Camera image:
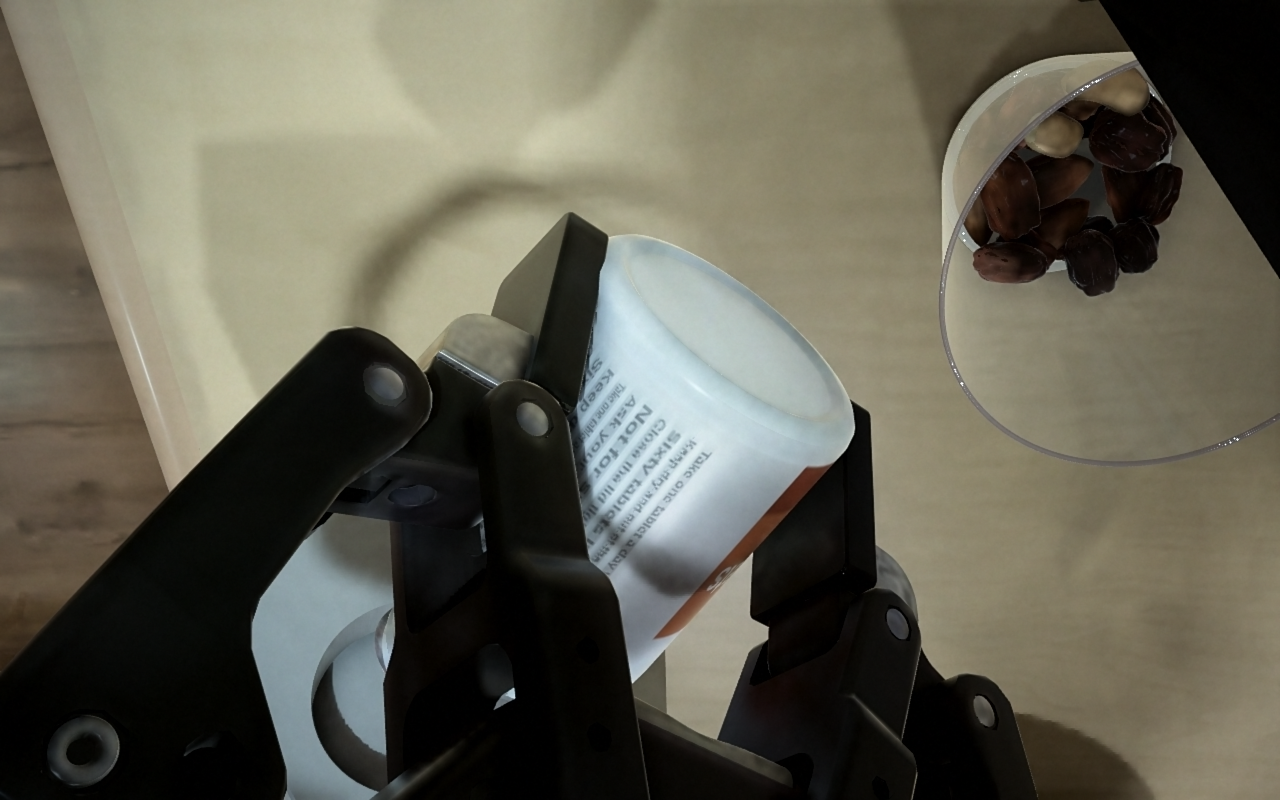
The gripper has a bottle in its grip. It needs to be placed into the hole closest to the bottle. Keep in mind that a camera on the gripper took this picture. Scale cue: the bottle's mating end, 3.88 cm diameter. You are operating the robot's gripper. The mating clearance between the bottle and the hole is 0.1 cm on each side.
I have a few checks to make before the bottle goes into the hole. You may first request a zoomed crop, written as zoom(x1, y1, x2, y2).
zoom(110, 20, 890, 800)
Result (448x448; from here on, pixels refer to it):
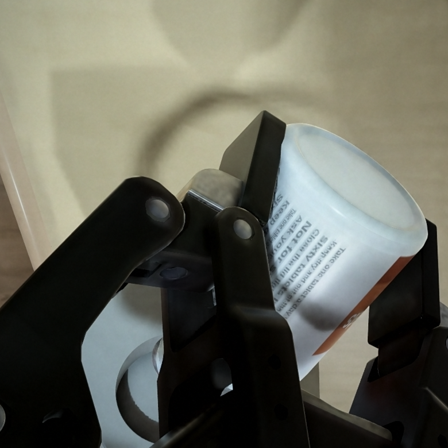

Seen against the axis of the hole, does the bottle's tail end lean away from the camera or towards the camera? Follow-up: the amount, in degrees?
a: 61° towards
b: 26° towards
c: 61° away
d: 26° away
d

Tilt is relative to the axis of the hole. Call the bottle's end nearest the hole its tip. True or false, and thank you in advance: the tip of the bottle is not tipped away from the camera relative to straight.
True

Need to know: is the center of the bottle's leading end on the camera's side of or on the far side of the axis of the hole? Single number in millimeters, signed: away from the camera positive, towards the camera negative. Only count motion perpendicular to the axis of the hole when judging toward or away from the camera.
0.0

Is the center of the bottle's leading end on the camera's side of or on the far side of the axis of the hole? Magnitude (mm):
0.0 mm

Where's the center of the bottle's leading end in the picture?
(204, 373)

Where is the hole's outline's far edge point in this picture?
(192, 335)

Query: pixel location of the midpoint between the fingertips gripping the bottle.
(334, 180)

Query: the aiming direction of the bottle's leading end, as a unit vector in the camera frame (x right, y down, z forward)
[-0.56, 0.72, 0.41]

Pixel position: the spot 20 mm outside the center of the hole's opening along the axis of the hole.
(180, 367)

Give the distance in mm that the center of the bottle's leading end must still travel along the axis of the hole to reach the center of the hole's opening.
20.7 mm

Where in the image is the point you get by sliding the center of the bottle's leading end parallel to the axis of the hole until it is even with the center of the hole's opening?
(196, 393)

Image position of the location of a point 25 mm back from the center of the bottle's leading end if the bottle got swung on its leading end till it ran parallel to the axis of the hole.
(214, 344)
